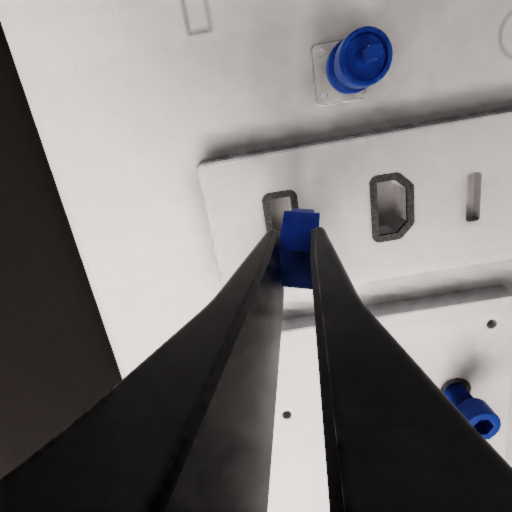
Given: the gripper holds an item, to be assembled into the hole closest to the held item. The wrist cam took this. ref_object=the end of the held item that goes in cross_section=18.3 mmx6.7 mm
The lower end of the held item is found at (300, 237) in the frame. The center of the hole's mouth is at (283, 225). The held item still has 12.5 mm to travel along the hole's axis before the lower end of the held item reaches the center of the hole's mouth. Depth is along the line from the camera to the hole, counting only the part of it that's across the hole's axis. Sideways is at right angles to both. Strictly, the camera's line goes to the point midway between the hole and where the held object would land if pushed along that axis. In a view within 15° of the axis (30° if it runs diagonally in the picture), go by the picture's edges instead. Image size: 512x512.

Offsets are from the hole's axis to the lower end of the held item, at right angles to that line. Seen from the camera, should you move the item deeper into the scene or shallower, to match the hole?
Shallower
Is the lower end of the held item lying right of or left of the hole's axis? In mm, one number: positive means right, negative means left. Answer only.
4
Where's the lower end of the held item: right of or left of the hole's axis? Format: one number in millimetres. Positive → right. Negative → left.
4
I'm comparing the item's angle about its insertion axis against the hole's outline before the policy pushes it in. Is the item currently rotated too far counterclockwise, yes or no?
No.
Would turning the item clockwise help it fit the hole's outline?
No.
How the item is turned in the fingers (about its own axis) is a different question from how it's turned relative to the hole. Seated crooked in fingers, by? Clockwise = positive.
+7°
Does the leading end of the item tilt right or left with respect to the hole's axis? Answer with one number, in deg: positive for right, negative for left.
10
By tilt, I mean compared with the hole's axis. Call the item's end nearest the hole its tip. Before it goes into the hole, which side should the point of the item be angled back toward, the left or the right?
It should be angled back toward the left.
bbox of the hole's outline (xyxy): [268, 195, 297, 254]
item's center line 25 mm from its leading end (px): (296, 268)
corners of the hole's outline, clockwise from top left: (268, 199), (290, 195), (297, 250), (276, 254)
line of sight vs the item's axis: 18 degrees
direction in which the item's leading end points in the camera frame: [0.16, -0.35, 0.92]
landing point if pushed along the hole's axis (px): (295, 227)
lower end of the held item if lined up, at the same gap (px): (287, 235)
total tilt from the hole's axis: 10 degrees
